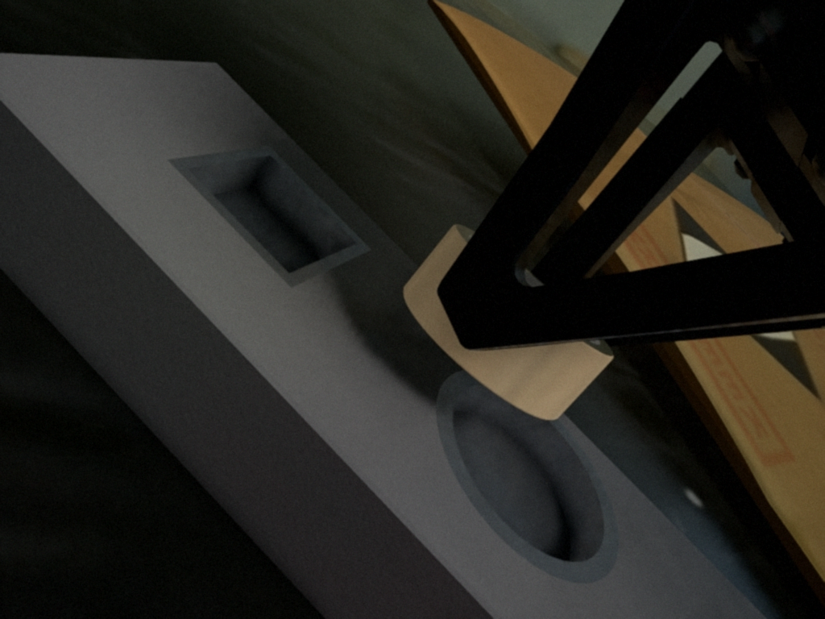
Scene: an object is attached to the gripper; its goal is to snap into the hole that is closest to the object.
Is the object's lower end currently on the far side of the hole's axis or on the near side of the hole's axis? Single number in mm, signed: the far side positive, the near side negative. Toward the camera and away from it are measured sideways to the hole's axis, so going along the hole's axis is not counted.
-2

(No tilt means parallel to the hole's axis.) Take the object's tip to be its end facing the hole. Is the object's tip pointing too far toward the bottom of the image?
Yes

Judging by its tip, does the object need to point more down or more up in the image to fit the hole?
up

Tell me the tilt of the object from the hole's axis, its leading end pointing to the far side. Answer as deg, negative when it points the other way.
-13

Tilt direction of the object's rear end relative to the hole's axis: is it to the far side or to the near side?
Far side

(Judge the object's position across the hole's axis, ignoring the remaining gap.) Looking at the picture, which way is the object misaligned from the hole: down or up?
Up

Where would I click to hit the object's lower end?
(480, 350)

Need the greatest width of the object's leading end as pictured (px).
202

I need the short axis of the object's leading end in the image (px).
45

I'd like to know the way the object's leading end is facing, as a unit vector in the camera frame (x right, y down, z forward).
[-0.61, 0.75, 0.24]

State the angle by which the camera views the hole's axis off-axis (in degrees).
61

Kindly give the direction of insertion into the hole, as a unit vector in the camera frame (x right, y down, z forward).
[-0.60, 0.64, 0.47]

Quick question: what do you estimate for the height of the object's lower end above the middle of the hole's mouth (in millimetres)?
10

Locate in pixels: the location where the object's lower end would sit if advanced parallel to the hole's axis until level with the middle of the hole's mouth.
(450, 379)

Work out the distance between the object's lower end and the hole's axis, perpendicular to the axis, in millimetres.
25
